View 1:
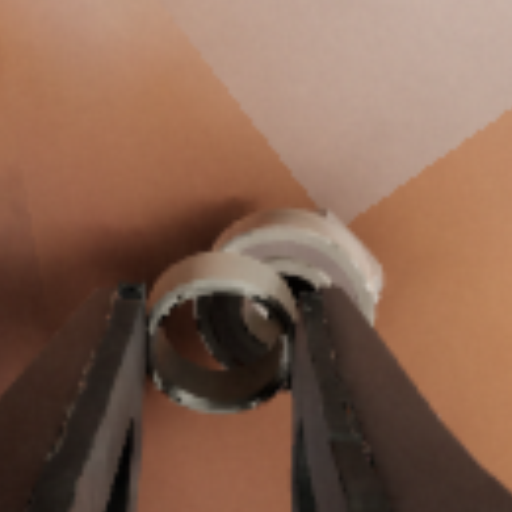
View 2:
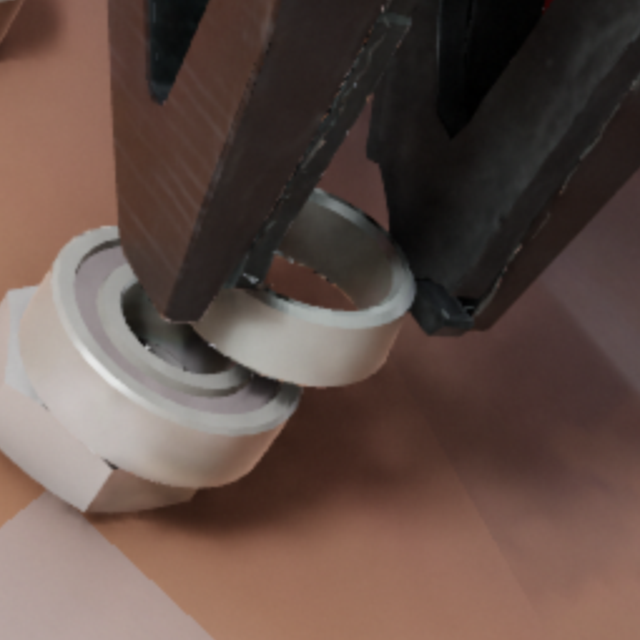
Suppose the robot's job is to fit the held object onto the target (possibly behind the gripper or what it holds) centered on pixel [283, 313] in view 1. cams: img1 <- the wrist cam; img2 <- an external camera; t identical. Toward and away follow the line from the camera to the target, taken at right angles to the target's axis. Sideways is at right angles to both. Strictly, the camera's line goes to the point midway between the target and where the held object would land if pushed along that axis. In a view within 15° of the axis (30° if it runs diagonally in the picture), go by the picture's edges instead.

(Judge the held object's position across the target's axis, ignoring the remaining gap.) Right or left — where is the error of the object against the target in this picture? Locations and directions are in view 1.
Left

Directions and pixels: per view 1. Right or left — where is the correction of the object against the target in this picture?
Right

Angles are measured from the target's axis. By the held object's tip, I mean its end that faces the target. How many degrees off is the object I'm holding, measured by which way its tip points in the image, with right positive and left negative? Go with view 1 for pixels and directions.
-6.6°

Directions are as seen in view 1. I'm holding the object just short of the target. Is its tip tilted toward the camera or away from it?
Toward the camera.
